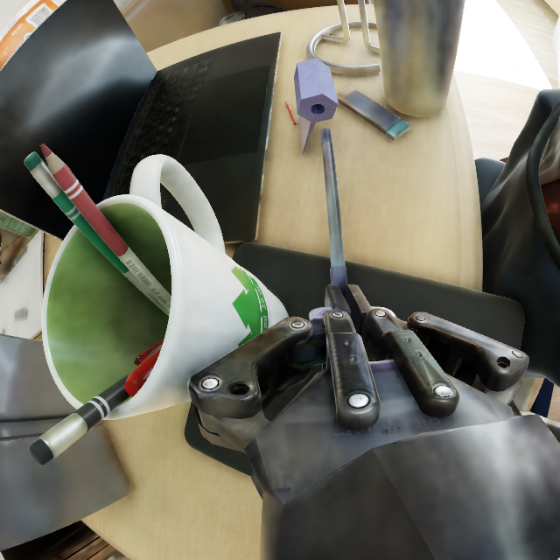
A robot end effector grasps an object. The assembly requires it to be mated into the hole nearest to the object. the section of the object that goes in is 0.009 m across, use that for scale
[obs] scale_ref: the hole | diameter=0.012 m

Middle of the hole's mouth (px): (317, 109)
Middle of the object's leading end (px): (325, 130)
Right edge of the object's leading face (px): (331, 130)
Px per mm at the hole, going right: 1.2
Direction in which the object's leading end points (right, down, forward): [-0.01, -0.98, 0.22]
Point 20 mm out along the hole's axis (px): (320, 125)
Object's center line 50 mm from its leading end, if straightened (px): (332, 183)
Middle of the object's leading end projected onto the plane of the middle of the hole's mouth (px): (322, 111)

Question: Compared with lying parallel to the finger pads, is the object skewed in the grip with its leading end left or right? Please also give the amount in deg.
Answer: Left, 0.1 deg

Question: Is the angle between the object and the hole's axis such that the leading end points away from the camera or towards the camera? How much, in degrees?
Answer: Towards, 1.0 deg

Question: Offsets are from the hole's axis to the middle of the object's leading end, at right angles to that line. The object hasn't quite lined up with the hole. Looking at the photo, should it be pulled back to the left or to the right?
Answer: It should be pulled back to the left.

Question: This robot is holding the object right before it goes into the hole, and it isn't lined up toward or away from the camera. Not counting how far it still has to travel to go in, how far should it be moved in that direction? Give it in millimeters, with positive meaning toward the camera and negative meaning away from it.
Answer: +2.9 mm

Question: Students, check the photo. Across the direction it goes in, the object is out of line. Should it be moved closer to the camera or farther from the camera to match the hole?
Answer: Closer
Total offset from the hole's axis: 4.7 mm
